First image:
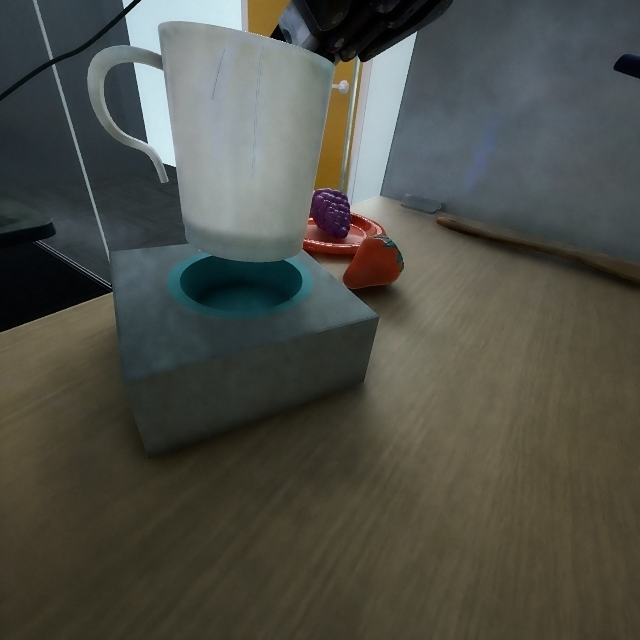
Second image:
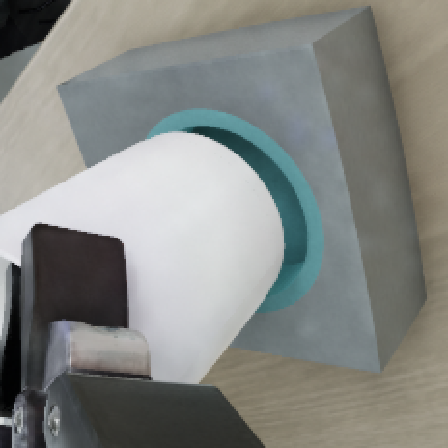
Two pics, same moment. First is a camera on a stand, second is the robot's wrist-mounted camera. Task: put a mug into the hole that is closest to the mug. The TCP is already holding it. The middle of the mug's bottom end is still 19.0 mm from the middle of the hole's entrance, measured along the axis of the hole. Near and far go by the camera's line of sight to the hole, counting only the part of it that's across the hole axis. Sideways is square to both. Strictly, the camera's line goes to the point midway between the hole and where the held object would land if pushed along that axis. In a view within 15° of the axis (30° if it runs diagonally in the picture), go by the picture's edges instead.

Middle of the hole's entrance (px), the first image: (243, 277)
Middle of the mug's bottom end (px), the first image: (246, 239)
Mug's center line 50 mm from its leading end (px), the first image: (250, 138)
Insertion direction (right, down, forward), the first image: [-0.10, 0.82, 0.57]
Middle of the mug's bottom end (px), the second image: (197, 224)
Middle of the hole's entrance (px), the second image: (223, 216)
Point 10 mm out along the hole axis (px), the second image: (207, 230)
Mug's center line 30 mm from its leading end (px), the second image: (144, 269)
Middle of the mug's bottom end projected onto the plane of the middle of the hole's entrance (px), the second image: (228, 198)
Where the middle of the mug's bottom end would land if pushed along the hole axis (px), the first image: (247, 270)
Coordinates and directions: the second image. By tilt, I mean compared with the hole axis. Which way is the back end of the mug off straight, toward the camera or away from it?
Toward the camera, by 5°.
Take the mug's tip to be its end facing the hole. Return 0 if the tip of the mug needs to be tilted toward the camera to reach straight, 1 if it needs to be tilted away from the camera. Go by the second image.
0
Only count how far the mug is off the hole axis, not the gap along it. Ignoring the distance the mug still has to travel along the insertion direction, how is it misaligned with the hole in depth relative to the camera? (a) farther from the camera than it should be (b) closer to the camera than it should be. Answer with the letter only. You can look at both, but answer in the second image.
b
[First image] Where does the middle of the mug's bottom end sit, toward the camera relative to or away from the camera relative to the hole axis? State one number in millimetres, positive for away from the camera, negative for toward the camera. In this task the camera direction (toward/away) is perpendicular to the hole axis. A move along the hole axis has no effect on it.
+8.6
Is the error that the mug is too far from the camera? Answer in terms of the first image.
Yes
